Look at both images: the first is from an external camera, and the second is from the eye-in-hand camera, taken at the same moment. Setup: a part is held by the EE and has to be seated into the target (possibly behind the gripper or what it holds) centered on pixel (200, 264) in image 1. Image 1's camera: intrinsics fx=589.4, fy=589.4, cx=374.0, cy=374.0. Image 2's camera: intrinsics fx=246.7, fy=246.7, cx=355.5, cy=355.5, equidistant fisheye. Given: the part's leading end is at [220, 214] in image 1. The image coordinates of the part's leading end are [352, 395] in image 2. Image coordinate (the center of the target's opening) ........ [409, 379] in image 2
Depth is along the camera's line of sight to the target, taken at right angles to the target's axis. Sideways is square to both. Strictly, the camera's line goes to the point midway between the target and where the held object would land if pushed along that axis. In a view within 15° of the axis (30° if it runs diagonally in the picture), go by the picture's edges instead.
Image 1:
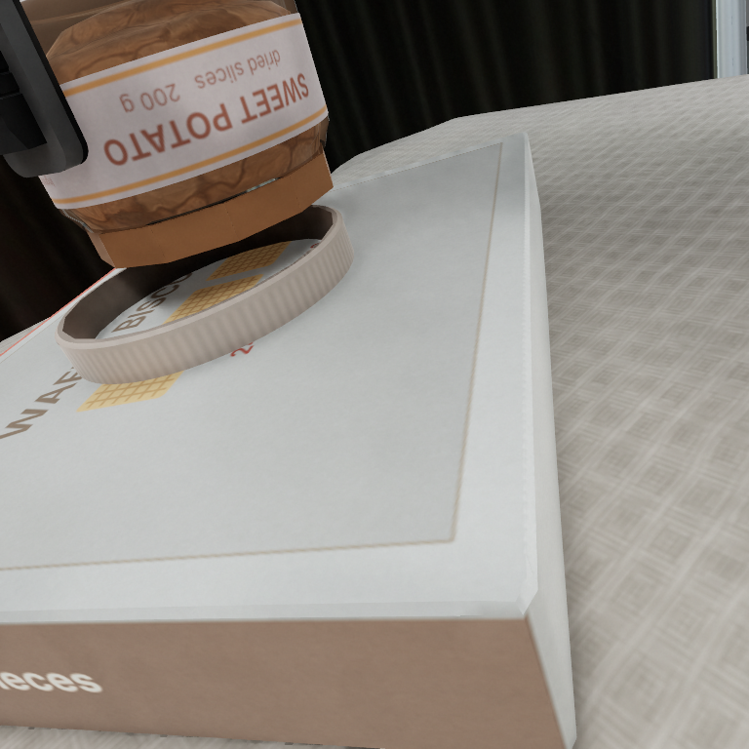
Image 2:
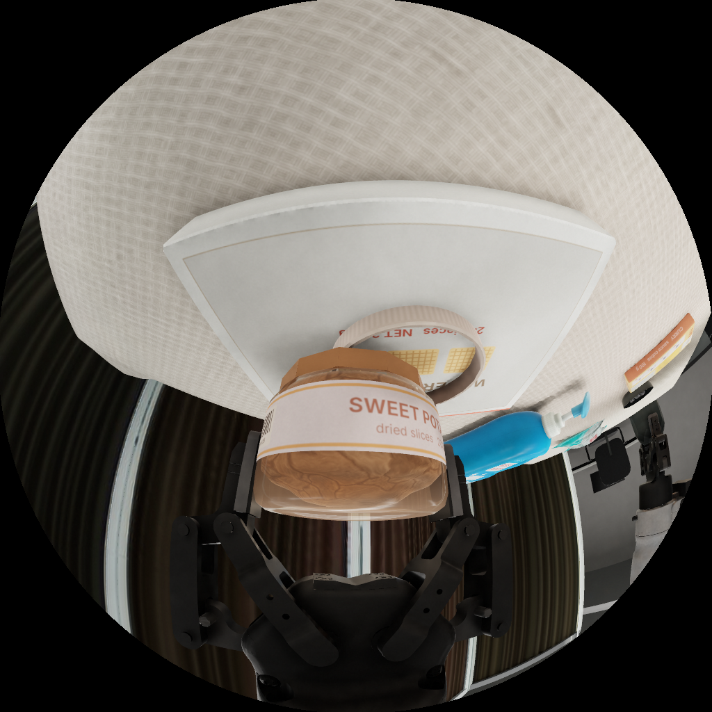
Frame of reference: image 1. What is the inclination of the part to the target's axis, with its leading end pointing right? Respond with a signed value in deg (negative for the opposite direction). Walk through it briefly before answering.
Leading end at [220, 214]
50 mm back along its center line: [147, 38]
If it were straight, that would be at [141, 41]
The difference has a component of 6.5 px right
At about 3.7 px/mm, that's 6.5 / 3.7 = 1.8 mm
Its back end leans asin(1.8 / 50) = 2° that way, so its leading end points left
So: -2

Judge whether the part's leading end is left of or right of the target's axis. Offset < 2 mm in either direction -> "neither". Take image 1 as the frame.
right

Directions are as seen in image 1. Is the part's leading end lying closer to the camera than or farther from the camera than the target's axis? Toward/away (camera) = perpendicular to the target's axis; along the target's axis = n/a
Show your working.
Image 1: leading end at [220, 214], target at [200, 264]
Image 2: leading end at [352, 395], target at [409, 379]
Let g be the gap along the axis, d the offset away from image 1's camera, and s the offset to the right in image 1
s ≈ 11.3 mm
In image 1 it looks 11.4 mm out along the axis: 0.97 g + 0.23 d - 0.01 s = 11.4
In image 2 it looks -30.6 mm across the axis (right is positive): -0.92 d - 0.39 s = -30.6
Solving: g = 5.1 mm, d = 28.5 mm
So: farther
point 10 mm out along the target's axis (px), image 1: [183, 230]
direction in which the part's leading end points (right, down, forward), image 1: [0.26, 0.82, 0.51]
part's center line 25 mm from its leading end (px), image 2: [352, 438]
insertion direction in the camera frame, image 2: [0.01, -0.79, 0.61]
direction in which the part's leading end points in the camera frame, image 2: [0.01, -0.76, 0.65]
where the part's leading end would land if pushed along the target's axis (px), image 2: [353, 387]
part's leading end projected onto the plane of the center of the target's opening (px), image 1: [226, 229]
